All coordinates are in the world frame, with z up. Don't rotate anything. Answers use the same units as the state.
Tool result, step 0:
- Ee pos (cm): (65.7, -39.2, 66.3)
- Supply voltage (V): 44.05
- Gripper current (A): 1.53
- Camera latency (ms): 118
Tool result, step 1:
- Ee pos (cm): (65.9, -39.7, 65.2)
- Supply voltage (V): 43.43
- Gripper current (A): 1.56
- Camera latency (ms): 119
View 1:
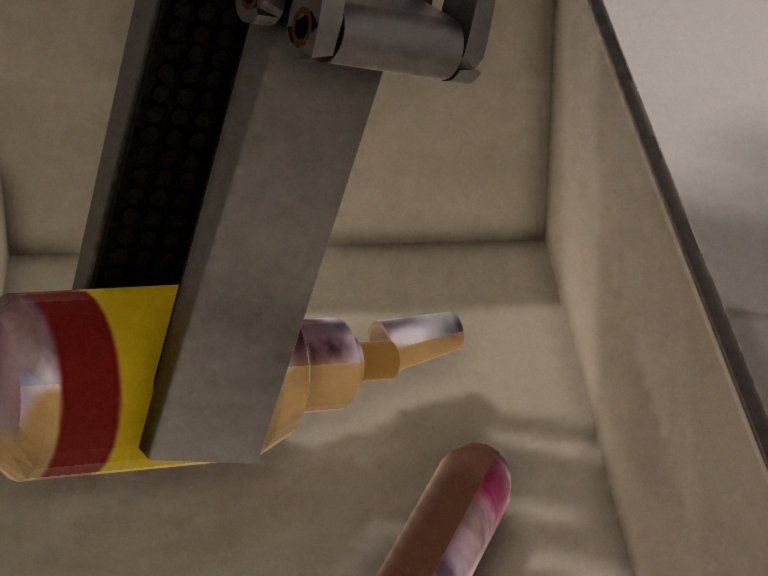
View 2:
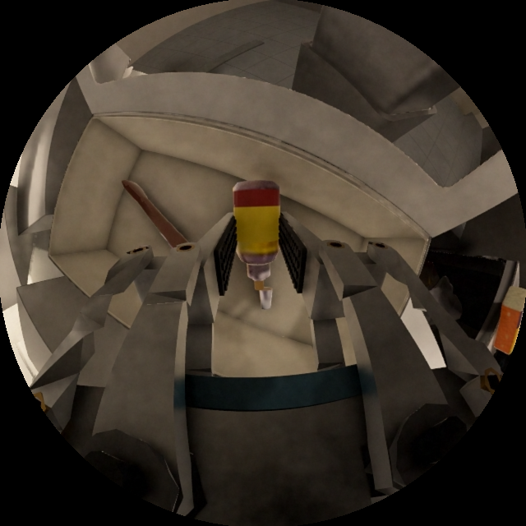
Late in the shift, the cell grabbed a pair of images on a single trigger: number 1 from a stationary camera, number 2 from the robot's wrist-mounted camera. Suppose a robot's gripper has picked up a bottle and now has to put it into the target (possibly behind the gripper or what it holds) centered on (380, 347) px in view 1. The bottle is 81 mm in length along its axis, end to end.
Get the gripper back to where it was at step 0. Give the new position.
(65.7, -39.2, 66.3)
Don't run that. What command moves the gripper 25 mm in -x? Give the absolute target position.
(63.4, -39.7, 65.2)
